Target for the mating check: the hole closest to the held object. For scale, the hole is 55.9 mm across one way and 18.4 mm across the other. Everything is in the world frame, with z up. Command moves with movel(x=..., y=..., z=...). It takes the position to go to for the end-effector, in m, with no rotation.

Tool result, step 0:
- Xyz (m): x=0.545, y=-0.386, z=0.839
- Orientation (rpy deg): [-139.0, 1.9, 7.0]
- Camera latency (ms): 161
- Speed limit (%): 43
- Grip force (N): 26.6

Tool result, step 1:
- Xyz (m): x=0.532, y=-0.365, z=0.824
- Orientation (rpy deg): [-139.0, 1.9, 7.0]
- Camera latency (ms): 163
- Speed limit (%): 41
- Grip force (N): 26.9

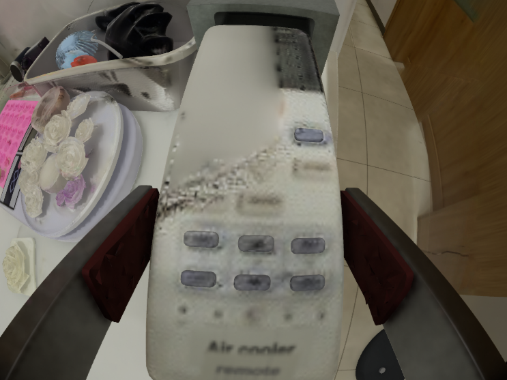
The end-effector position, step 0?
x=0.545, y=-0.386, z=0.839
